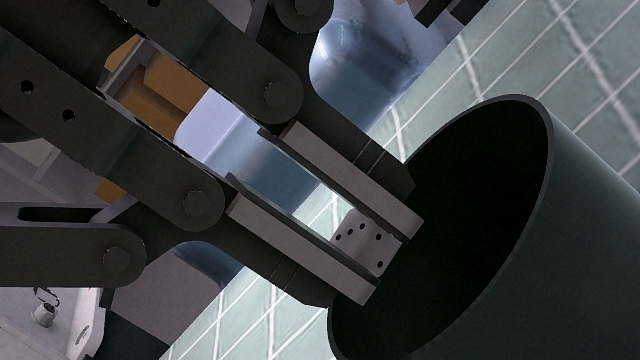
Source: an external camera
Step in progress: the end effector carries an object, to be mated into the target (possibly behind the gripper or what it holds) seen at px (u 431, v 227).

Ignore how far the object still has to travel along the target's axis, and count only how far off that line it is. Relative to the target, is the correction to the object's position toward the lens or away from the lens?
Toward the lens
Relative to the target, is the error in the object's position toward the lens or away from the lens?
Away from the lens
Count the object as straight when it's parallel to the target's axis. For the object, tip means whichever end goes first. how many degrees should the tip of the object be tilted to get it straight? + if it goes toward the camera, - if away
+18°
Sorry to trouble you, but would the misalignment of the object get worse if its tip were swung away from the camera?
Yes
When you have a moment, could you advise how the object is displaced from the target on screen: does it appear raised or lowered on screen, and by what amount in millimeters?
Lowered, 11.9 mm
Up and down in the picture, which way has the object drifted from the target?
Down
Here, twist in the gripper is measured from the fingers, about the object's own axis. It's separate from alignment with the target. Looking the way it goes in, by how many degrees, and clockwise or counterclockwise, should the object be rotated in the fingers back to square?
It should be rotated 4° clockwise back to square.
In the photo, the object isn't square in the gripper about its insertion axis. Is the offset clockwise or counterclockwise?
Counterclockwise
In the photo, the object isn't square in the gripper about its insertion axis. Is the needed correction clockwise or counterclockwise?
Clockwise
